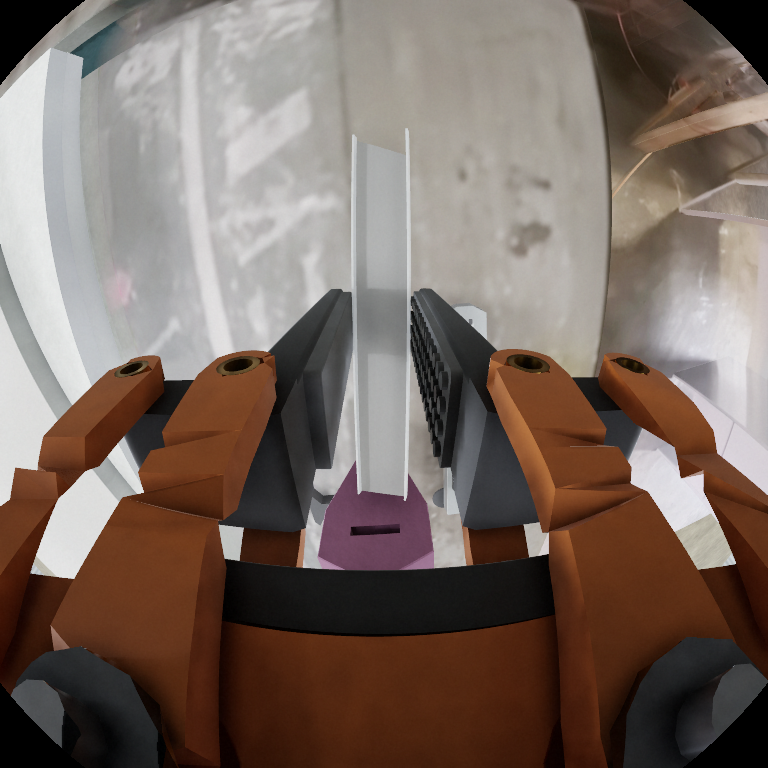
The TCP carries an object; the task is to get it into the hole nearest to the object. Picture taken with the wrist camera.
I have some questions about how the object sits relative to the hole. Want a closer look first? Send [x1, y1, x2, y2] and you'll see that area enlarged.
[220, 300, 530, 610]
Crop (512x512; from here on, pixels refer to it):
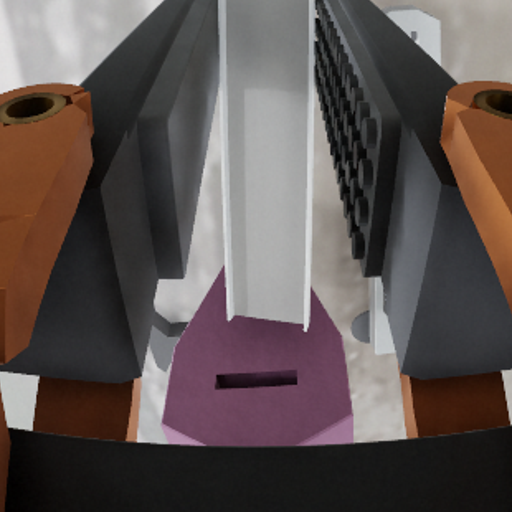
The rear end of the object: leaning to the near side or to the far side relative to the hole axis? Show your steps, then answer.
If it were straight, the object would be seen about 45° from end-on
It's seen about 56° from end-on
Its rear end leans 56 - 45 = 11° to the far side, so its leading end points to the near side
Answer: far side
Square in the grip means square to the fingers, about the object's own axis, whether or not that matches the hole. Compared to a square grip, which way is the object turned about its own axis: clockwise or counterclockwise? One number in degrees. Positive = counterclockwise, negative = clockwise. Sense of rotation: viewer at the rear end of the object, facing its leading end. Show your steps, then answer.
Across its leading end, its midline runs from [229, 316] to [308, 327]
Square in the fingers, that would run from [228, 322] to [308, 321]
So it's rolled about 15° clockwise
Answer: -15
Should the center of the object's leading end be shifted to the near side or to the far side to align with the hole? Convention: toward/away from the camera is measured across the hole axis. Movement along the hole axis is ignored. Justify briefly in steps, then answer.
Leading end at [268, 322], hole at [256, 379]
Gap along the axis ≈ 15.6 mm
Pushed straight in, it lands at [274, 363]
Its miss has a component of 13.2 px to the far side
Scale that way ≈ 2.9 px/mm
Offset = 13.2 / 2.9 = 4.6 mm
Answer: near side
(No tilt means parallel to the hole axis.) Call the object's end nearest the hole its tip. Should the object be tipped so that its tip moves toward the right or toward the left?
Its tip should move toward the right.
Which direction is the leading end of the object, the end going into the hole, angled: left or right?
left
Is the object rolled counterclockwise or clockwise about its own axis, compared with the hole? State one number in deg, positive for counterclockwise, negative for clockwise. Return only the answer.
-14
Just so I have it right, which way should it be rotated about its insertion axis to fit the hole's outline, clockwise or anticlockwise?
Anticlockwise
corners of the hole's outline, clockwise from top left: [216, 374], [296, 369], [297, 384], [214, 389]
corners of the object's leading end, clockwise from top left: [232, 312], [309, 322], [306, 331], [227, 320]
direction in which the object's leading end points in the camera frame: [0.00, 0.96, 0.26]
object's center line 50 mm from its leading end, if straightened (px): [240, 135]
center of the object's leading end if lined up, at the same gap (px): [247, 338]
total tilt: 12°
